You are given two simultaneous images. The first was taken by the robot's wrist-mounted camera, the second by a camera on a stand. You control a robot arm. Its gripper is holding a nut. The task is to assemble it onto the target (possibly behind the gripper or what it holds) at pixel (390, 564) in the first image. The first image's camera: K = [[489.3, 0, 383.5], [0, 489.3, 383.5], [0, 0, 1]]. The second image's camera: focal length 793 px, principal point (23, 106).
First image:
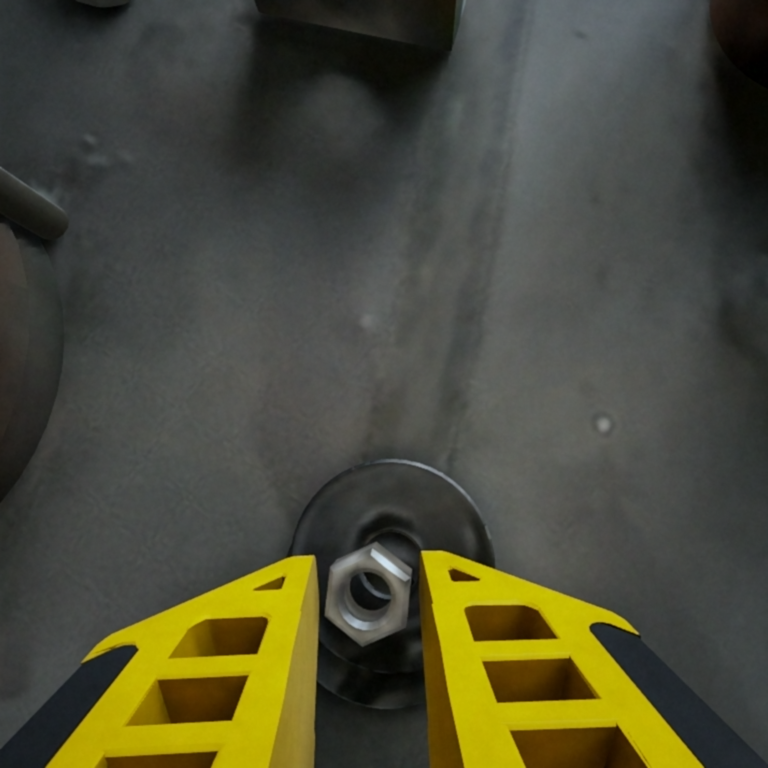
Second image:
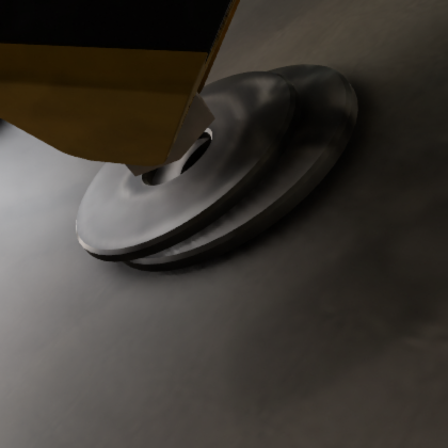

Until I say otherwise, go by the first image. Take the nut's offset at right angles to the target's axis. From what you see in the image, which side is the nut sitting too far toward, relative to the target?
The left

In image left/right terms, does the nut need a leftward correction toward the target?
No

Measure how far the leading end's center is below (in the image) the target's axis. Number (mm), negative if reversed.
+3

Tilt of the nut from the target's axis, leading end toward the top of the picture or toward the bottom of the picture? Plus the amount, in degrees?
0°
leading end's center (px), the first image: (371, 586)
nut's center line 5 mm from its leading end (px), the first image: (368, 594)
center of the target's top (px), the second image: (176, 155)
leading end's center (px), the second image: (169, 137)
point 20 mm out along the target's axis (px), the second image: (103, 65)
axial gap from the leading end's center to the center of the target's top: 5 mm
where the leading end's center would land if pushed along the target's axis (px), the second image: (188, 160)
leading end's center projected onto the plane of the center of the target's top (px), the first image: (374, 580)
